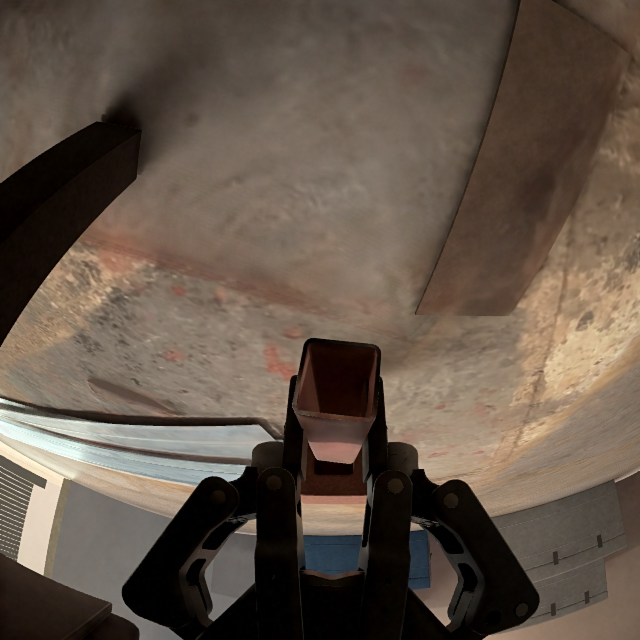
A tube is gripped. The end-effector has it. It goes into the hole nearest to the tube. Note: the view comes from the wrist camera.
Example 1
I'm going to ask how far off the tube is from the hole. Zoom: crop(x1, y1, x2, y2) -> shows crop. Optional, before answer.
crop(250, 340, 450, 540)
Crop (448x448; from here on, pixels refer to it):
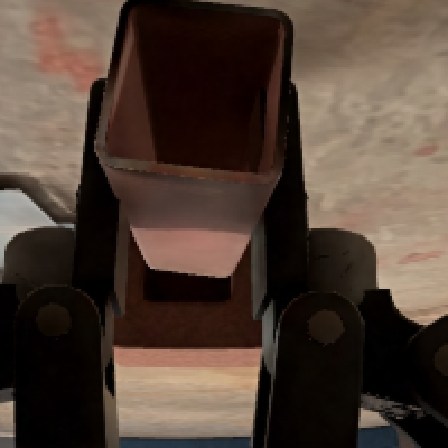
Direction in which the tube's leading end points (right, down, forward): [0.04, 0.53, 0.85]
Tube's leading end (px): (194, 229)
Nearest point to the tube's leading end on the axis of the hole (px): (185, 237)
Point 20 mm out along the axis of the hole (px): (185, 234)
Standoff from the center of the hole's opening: 17.7 mm
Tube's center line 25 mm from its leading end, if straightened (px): (194, 194)
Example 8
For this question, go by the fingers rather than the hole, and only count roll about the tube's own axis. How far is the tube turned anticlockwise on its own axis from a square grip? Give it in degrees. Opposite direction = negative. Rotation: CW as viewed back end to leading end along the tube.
-6
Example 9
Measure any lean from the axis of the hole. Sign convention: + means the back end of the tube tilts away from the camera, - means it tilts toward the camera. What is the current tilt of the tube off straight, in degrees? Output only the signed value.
-10
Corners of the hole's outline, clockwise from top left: (142, 213), (232, 213), (233, 301), (138, 301)
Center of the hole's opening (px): (186, 257)
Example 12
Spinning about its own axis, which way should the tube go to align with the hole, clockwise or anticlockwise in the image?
It should go anticlockwise.
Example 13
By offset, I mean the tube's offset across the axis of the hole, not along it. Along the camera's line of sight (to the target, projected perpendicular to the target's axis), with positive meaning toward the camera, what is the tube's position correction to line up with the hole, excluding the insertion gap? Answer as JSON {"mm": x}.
{"mm": 2.4}
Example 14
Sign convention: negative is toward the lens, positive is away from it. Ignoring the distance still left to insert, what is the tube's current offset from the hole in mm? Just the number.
2.4
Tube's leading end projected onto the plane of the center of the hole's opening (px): (194, 249)
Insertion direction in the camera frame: [0.05, 0.67, 0.74]
